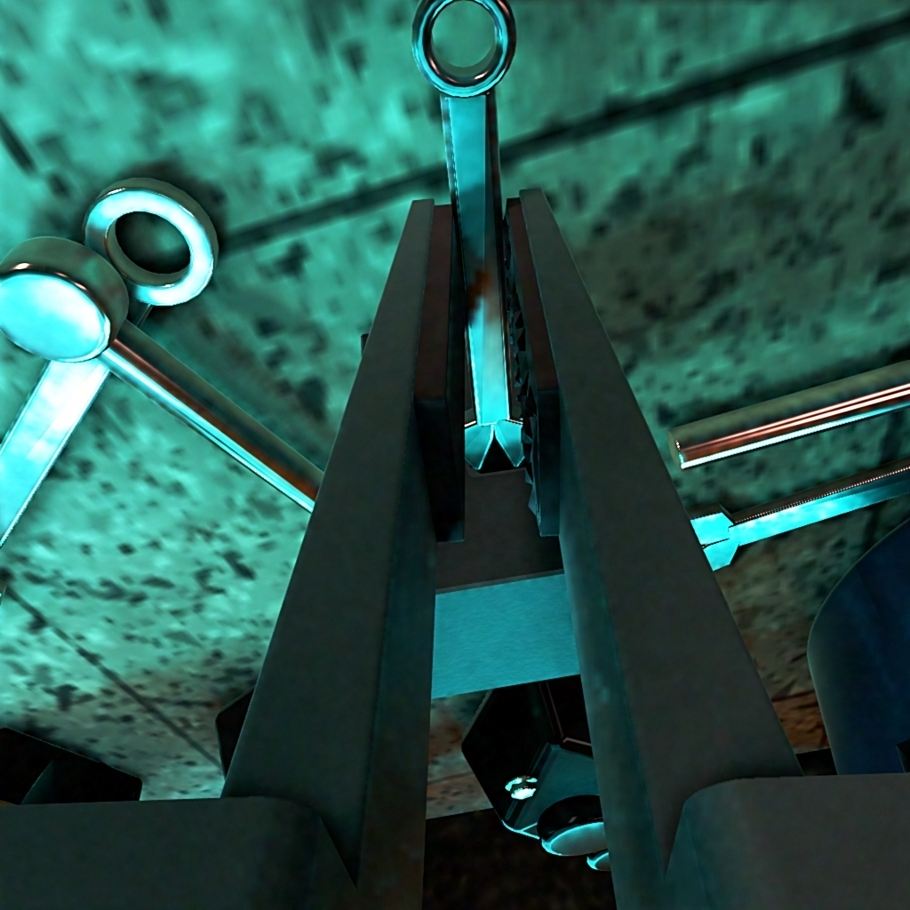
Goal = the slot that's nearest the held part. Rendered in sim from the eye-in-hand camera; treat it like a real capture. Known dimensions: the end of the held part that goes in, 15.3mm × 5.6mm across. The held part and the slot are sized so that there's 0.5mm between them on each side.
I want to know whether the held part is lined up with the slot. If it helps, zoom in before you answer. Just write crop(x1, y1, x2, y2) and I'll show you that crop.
crop(340, 150, 690, 500)
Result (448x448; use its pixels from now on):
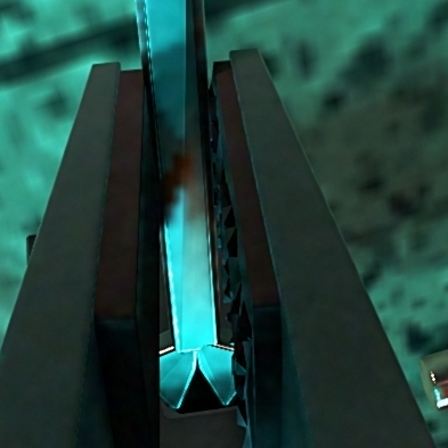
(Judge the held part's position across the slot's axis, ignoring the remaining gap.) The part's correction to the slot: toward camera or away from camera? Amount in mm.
Away from camera, 1.7 mm.
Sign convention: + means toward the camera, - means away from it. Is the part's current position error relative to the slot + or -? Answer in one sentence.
The error is +.
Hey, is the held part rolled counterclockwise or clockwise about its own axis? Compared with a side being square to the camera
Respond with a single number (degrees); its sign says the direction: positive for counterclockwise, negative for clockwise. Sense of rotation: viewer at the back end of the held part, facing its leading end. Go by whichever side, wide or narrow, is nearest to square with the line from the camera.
0
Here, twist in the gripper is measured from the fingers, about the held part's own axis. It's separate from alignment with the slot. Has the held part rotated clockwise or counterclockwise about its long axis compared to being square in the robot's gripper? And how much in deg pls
0 degrees
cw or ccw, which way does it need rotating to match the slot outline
ccw
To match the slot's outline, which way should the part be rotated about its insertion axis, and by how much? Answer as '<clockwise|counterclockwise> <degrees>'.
counterclockwise 7
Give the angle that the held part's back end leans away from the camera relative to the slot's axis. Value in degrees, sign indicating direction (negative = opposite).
-1
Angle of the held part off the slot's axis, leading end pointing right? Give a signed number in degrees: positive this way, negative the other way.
0
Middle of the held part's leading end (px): (200, 399)
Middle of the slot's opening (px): (223, 393)
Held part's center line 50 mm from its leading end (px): (175, 86)
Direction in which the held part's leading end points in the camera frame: [0.10, 0.74, 0.67]
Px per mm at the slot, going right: 6.4
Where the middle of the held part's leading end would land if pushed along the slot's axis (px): (200, 402)
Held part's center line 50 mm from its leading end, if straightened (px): (172, 84)
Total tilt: 1 degree
